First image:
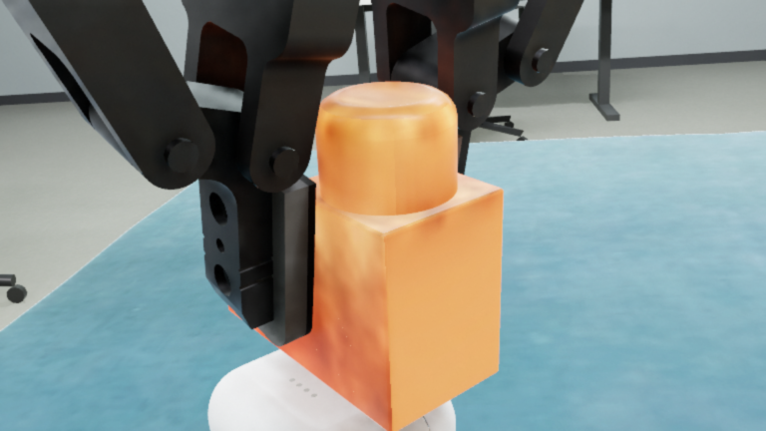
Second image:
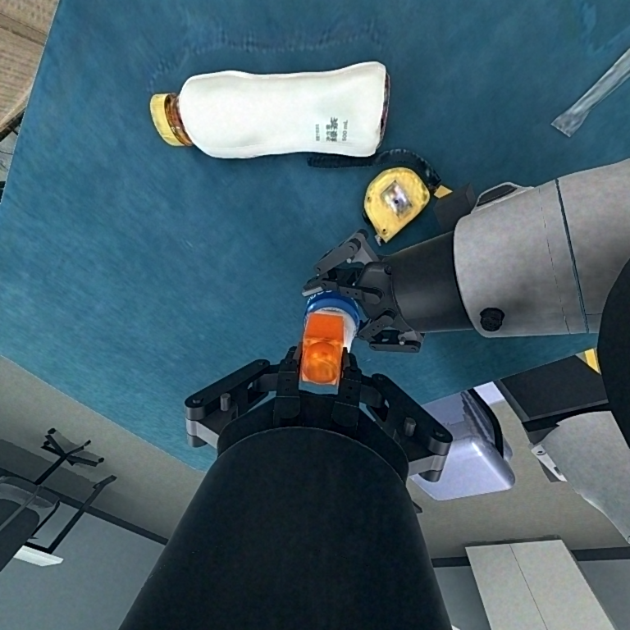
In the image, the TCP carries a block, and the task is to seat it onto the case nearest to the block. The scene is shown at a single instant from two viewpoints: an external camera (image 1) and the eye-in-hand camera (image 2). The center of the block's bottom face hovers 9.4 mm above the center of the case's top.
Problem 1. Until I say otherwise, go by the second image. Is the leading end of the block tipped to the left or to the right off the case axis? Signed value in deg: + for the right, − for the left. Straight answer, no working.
-1
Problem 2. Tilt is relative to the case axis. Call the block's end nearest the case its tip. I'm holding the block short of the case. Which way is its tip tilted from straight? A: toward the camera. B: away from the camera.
B
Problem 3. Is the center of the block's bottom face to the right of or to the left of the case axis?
left
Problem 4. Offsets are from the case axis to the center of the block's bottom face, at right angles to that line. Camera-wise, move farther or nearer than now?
Farther
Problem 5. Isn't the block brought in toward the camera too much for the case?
Yes
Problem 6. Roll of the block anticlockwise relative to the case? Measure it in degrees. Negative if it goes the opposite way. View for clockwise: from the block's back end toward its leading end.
0
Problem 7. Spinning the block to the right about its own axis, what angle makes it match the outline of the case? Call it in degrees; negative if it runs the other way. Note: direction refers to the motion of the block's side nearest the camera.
0
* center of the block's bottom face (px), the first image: [353, 338]
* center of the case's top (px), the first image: [324, 377]
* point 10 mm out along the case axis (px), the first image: [320, 338]
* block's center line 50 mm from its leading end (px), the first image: [339, 124]
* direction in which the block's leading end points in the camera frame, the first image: [0.04, 0.91, 0.40]
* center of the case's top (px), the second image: [329, 341]
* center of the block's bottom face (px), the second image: [323, 342]
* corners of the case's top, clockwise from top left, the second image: [313, 322], [349, 326], [343, 359], [310, 355]
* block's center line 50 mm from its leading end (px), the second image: [319, 380]
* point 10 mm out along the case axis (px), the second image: [328, 348]
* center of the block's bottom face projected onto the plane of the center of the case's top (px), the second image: [324, 337]
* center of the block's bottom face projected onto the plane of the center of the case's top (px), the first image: [356, 375]
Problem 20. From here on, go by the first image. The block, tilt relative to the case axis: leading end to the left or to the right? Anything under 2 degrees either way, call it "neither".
neither
